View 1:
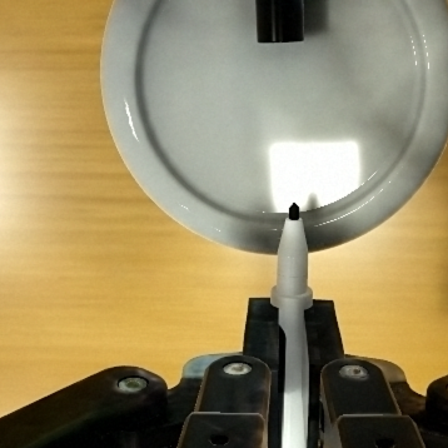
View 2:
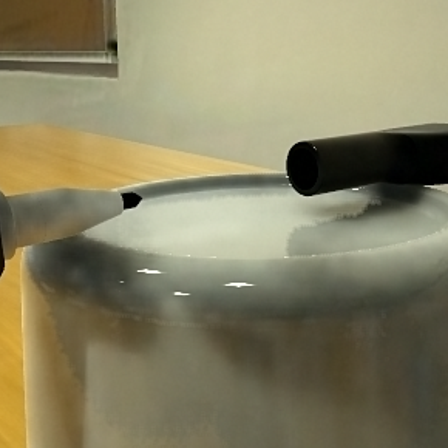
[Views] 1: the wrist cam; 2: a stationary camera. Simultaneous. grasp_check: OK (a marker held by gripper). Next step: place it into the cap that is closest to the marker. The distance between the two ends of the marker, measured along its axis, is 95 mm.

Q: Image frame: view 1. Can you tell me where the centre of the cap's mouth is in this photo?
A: (280, 42)
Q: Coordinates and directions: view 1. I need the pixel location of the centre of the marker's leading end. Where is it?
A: (294, 201)
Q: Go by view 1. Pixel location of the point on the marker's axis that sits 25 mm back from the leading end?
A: (291, 305)
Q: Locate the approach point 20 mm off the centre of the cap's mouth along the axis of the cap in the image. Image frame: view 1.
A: (284, 138)
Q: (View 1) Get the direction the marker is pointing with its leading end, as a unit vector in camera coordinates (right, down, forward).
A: [0.02, -0.95, -0.32]
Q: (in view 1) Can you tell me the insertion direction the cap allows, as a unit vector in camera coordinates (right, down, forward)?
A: [-0.04, -0.96, -0.29]
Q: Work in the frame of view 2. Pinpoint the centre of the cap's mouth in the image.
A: (303, 169)
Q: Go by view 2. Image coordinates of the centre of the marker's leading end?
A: (142, 198)
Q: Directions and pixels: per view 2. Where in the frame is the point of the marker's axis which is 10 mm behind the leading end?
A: (80, 209)
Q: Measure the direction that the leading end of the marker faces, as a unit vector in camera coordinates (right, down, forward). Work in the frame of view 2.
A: [0.82, -0.20, 0.54]
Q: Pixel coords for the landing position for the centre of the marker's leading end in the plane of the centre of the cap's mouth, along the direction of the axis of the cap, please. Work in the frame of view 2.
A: (310, 170)
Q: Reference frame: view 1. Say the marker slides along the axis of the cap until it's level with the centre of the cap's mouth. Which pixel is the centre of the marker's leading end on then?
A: (288, 41)
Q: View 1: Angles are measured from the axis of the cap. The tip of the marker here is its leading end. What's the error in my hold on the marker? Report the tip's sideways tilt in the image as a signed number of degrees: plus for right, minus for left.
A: 4°
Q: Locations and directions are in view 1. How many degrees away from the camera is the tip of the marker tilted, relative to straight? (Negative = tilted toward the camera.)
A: -2°
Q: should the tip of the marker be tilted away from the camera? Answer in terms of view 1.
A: yes
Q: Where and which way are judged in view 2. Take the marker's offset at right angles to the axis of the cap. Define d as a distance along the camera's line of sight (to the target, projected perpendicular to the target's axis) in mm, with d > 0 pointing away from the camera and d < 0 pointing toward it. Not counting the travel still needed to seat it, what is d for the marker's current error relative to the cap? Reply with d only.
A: -1.7
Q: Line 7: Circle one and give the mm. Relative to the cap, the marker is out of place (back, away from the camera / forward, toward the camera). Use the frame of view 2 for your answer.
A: Forward, toward the camera, 1.7 mm
